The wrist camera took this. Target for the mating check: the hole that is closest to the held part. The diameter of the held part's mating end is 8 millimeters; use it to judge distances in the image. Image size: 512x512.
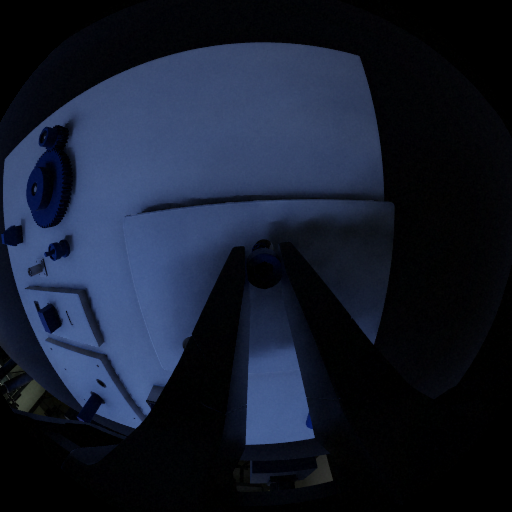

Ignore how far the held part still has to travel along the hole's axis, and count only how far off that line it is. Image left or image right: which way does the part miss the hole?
Image left
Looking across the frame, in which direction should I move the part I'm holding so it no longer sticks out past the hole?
To the right.
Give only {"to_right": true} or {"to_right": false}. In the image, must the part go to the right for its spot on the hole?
{"to_right": true}
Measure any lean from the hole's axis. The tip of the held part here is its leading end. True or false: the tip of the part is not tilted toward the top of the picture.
False
